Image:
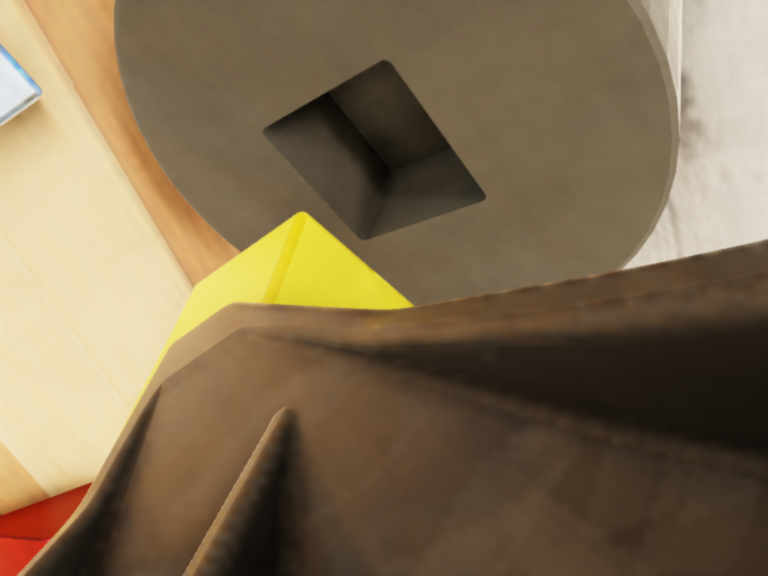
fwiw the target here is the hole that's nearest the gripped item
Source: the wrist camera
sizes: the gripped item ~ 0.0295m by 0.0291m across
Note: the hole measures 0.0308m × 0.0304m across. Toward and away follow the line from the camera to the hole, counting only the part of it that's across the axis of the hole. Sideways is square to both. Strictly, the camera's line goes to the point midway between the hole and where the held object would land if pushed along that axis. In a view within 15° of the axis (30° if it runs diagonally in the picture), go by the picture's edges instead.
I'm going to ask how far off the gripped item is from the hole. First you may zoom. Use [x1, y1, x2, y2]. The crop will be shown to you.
[150, 0, 600, 450]
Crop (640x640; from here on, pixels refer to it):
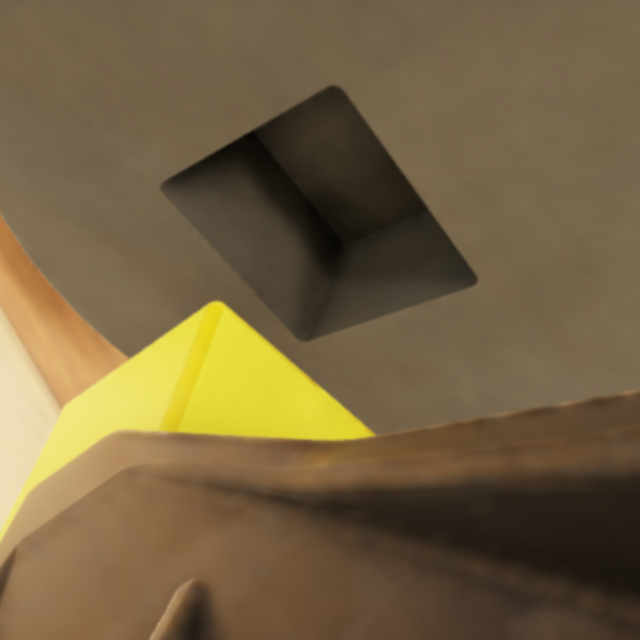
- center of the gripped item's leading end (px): x=229, y=426
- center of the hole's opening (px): x=316, y=233
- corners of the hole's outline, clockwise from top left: x=156, y=186, x=336, y=81, x=482, y=283, x=301, y=343
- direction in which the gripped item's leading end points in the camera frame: [0.16, -0.73, 0.67]
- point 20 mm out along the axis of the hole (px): x=261, y=347
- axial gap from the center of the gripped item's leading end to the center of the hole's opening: 25 mm
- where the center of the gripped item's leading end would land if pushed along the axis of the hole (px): x=296, y=286
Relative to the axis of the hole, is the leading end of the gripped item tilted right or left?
left
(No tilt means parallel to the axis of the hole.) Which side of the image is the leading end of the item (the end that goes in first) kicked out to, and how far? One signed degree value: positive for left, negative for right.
5°
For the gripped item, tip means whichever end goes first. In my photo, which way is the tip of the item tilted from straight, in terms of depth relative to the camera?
Away from the camera
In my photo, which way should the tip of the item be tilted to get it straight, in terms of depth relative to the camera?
Toward the camera
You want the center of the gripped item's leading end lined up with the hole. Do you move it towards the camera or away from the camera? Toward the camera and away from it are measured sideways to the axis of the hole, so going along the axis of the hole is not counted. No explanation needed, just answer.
towards
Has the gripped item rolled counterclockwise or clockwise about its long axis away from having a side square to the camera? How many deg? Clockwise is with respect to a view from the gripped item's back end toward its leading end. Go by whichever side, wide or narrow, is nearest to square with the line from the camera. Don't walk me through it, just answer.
clockwise, 30°
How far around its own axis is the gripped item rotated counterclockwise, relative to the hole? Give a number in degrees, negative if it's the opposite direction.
6
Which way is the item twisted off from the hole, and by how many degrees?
Counterclockwise, 6°
